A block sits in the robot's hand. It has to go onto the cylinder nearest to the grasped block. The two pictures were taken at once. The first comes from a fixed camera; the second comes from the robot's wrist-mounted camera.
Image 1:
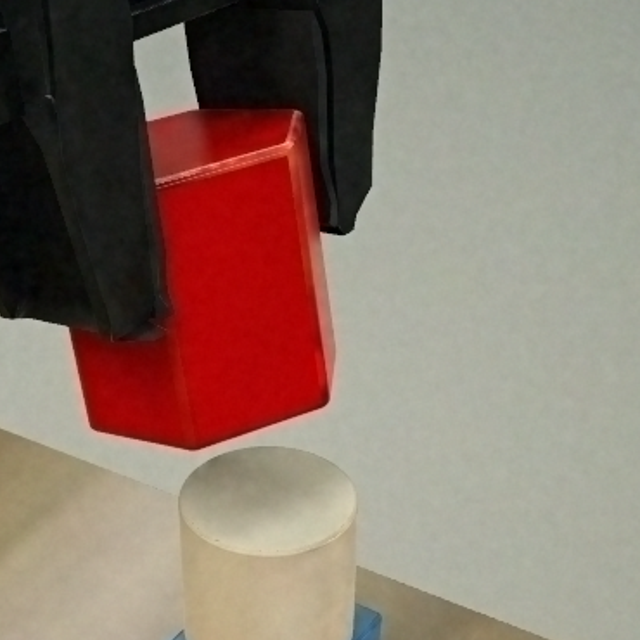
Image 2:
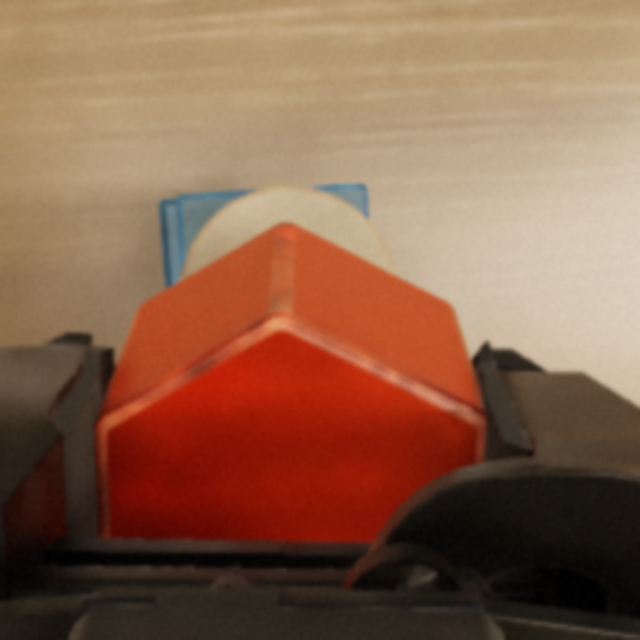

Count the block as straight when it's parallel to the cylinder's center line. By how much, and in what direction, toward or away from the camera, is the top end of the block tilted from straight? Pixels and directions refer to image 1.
11° away from the camera
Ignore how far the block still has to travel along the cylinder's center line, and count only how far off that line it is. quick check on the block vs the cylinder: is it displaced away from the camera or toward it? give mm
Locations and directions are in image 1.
away from the camera, 6.3 mm
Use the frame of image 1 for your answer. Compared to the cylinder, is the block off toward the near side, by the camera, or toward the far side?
Toward the far side, 6.3 mm.
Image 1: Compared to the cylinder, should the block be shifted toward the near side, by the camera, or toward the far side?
Toward the near side, 6.3 mm.
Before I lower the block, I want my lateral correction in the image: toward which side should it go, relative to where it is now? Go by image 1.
The right.
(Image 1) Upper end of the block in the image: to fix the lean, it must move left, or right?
right
